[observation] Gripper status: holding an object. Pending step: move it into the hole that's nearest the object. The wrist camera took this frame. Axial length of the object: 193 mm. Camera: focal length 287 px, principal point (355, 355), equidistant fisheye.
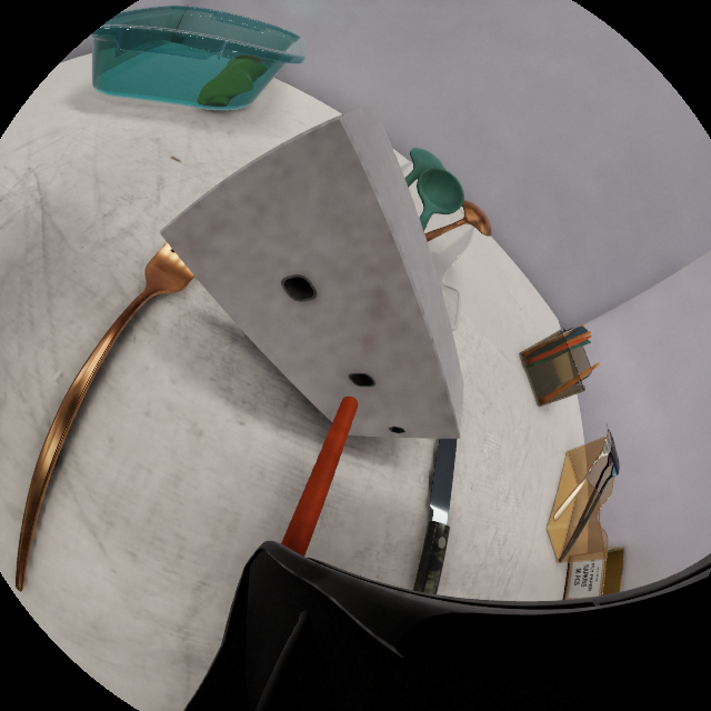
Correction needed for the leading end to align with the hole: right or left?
Right
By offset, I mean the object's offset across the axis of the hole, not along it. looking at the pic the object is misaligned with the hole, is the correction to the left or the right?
to the right
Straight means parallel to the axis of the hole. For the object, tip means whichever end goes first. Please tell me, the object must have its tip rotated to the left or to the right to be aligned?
To the left.
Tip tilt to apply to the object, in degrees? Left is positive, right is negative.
+5°
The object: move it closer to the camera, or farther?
Farther
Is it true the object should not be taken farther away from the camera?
No
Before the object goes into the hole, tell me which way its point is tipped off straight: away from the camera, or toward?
Away
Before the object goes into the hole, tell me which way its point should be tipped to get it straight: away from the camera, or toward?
Toward
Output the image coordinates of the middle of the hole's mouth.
(362, 380)
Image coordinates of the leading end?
(351, 399)
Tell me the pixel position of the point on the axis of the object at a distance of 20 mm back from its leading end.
(329, 456)
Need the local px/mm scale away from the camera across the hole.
1.5
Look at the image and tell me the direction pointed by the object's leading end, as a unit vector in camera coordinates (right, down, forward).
[0.30, -0.73, 0.62]
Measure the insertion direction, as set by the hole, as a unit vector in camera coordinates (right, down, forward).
[0.23, -0.79, 0.57]
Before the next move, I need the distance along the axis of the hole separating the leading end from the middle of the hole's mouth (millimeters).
9.7
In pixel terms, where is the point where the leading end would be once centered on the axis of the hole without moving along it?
(355, 404)
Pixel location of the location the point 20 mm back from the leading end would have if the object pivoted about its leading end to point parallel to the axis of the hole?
(334, 458)
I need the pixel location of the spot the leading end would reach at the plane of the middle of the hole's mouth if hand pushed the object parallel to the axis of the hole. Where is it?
(358, 374)
